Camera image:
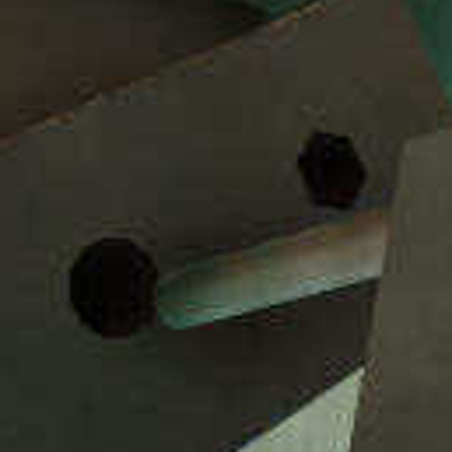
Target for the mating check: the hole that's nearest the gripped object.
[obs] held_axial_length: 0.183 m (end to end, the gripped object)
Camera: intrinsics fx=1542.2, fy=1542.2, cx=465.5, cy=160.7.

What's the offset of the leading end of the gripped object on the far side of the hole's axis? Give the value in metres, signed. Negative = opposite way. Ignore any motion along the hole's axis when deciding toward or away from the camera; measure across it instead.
0.004

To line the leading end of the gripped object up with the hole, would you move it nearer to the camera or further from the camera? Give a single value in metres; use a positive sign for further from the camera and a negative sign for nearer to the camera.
-0.004

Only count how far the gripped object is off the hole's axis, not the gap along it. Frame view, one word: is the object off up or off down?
down

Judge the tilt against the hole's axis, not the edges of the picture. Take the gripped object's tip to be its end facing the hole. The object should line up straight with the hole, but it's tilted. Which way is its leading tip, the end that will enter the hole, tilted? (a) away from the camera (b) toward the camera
b

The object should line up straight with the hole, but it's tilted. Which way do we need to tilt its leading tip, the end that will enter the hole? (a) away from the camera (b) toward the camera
a

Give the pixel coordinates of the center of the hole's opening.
x=115, y=287

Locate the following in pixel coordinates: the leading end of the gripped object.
x=171, y=301

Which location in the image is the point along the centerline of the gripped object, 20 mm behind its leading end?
x=307, y=263

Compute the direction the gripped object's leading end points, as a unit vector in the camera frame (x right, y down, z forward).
[-0.79, 0.25, 0.56]

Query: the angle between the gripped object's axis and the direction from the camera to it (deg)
44 degrees

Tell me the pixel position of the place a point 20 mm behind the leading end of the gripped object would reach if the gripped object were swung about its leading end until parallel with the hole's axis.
x=274, y=274

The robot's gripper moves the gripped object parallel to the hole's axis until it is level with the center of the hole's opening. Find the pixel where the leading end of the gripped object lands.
x=154, y=306
